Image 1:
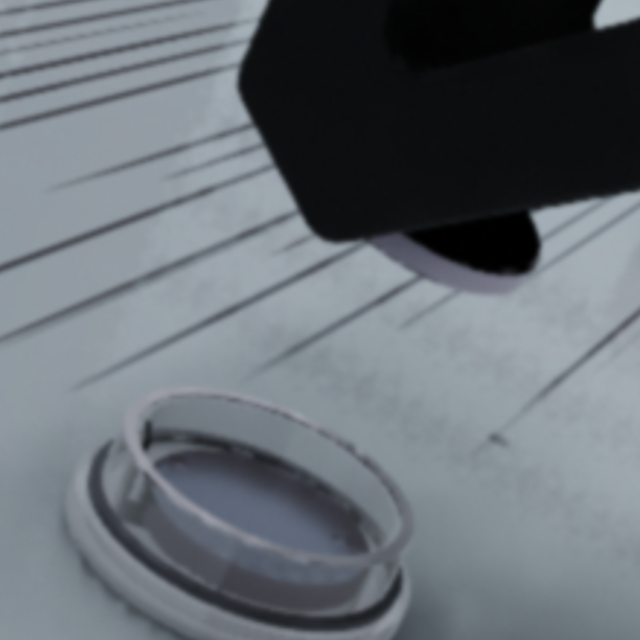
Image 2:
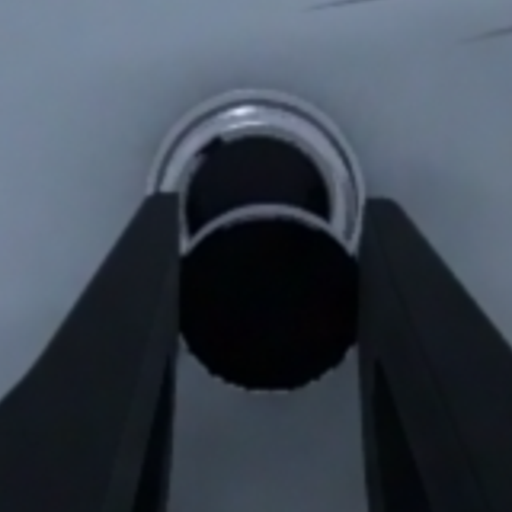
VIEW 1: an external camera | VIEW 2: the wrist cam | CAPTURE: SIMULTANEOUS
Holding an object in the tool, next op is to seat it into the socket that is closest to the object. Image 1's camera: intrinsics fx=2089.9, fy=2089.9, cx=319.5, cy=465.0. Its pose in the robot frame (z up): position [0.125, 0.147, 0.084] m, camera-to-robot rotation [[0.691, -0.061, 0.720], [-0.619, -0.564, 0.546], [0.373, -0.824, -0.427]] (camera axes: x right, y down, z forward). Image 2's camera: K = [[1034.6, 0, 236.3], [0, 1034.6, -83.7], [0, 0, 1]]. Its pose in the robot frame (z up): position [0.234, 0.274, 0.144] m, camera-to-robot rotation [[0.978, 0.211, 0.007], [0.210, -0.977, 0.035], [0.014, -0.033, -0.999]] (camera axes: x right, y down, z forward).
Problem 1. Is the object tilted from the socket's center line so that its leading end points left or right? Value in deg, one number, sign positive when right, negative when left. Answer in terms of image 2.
1

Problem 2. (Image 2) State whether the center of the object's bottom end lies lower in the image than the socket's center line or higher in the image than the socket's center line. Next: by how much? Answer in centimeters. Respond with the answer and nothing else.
Lower, 0.2 cm

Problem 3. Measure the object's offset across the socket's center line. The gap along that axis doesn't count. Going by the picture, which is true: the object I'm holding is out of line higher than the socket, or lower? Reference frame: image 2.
lower

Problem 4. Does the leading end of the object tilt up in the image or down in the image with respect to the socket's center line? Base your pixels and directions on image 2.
Up

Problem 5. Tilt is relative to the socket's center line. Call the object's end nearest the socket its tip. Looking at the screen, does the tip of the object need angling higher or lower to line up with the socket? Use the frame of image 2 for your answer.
Lower

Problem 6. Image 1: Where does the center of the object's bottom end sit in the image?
(411, 215)

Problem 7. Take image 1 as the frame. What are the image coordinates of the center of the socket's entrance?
(271, 471)

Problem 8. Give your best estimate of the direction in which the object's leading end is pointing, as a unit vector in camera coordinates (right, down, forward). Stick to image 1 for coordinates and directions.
[-0.50, 0.70, 0.51]

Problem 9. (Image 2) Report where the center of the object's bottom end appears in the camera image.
(268, 290)

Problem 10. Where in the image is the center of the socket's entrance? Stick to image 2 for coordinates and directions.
(257, 211)

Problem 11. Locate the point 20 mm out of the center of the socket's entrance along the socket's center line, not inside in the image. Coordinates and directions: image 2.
(263, 257)

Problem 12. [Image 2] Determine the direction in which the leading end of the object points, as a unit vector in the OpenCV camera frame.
[0.01, -0.16, 0.99]

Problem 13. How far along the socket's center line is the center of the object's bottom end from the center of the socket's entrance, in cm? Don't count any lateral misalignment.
2.5 cm

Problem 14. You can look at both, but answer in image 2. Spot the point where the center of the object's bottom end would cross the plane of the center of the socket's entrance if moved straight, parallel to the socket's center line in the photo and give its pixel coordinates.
(259, 227)

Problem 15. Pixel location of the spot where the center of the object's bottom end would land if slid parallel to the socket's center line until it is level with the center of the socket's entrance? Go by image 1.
(291, 483)

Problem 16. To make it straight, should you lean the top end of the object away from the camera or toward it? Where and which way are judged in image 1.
away

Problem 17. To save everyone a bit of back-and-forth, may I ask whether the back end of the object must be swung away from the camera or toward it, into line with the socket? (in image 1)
Away
